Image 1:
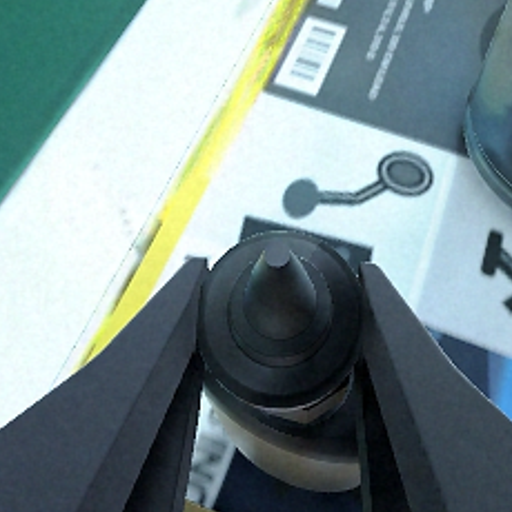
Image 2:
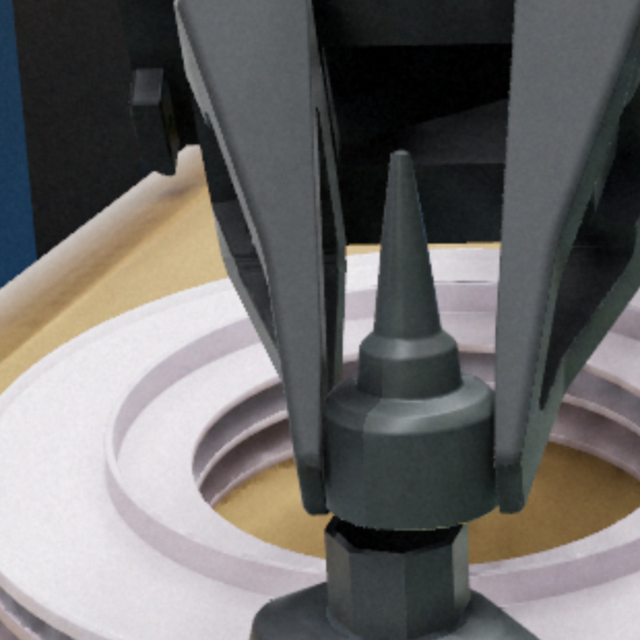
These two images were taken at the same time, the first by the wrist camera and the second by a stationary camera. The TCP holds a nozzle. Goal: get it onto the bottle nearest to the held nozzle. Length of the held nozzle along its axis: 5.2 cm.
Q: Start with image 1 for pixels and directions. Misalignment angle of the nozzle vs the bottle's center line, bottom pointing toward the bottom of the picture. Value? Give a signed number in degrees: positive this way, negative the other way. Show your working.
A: Bottom at (281, 327)
50 mm back along its center line: (277, 259)
If it were straight, that would be at (275, 194)
The difference has a component of 62.7 px toward the bottom of the picture
At about 8.9 px/mm, that's 62.7 / 8.9 = 7.0 mm
Its rear end leans asin(7.0 / 50) = 8° that way, so its bottom points toward the top of the picture
So: -8
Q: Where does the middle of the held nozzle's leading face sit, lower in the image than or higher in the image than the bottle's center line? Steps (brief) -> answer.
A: Bottom at (281, 327), bottle at (298, 346)
Gap along the axis ≈ 5.0 mm
Pushed straight on, it lands at (282, 335)
Its miss has a component of 11.0 px toward the top of the picture
Scale that way ≈ 5.81 px/mm
Offset = 11.0 / 5.81 = 1.9 mm
So: Higher
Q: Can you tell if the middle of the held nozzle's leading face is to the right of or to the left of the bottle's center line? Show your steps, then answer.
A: Bottom at (281, 327), bottle at (298, 346)
Gap along the axis ≈ 5.0 mm
Pushed straight on, it lands at (282, 335)
Its miss has a component of 16.5 px to the left
Scale that way ≈ 5.66 px/mm
Offset = 16.5 / 5.66 = 2.9 mm
So: Left
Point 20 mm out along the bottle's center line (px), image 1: (299, 311)
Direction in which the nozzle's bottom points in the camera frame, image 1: [-0.02, 0.45, 0.89]
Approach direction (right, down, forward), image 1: [-0.01, 0.57, 0.82]
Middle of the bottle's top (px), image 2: (395, 523)
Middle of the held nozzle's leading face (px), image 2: (414, 499)
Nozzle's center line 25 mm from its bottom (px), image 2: (407, 335)
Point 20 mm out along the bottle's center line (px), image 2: (390, 401)
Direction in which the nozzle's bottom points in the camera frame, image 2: [0.03, 0.95, 0.30]
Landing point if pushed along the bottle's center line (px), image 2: (415, 529)
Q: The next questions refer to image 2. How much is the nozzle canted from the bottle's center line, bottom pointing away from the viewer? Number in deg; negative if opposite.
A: -8
